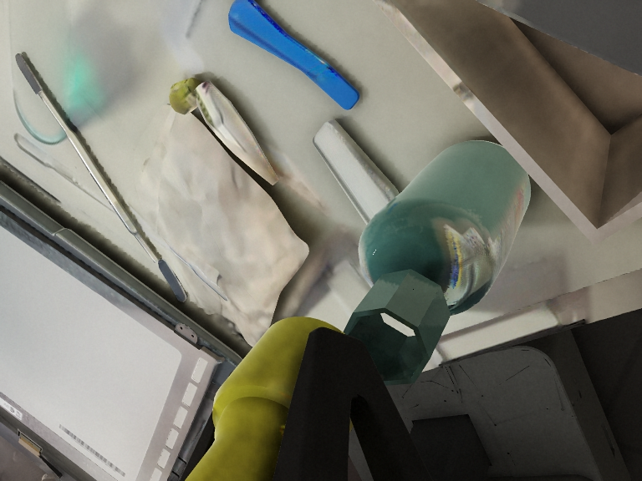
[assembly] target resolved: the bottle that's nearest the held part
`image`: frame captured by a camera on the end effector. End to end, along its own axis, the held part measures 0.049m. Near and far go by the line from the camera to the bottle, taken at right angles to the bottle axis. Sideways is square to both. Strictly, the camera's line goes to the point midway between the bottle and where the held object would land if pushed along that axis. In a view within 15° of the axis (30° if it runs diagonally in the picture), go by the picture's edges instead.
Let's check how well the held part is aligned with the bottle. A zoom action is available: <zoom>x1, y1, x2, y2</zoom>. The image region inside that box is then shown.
<zoom>220, 171, 530, 481</zoom>
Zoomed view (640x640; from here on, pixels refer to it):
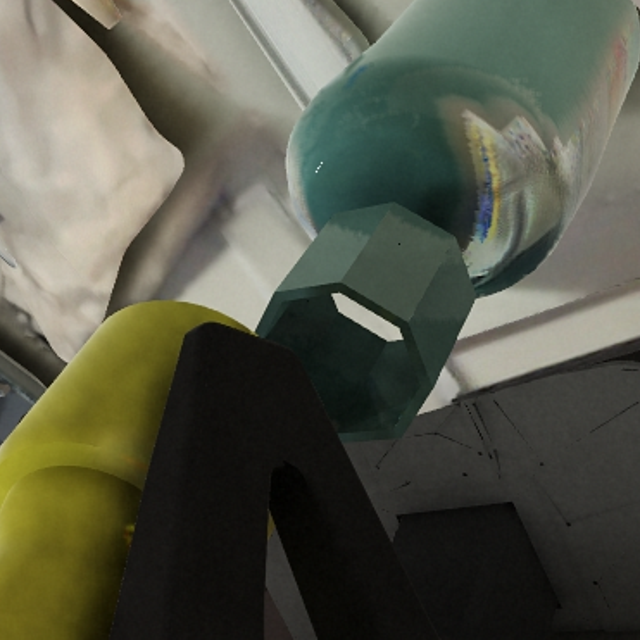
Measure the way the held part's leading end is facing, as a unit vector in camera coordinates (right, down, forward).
[0.40, -0.42, 0.82]
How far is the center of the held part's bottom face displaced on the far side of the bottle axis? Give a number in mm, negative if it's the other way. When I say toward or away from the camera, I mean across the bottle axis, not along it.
6
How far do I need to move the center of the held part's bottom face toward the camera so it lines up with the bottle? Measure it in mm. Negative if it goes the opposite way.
6
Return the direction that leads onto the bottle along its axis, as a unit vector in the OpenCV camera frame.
[0.42, -0.39, 0.82]
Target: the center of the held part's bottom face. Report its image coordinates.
[200, 399]
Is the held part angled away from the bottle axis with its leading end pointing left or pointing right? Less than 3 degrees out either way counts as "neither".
neither
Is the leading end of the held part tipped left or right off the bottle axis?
Left
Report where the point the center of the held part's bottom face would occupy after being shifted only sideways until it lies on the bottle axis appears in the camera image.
[300, 427]
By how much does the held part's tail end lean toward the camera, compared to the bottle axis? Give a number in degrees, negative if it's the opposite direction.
-1
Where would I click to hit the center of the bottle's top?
[338, 365]
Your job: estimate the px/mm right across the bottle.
8.3
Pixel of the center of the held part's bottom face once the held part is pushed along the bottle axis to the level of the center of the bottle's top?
[243, 341]
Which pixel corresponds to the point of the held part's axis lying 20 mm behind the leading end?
[123, 514]
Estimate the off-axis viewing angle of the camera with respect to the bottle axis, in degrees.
39
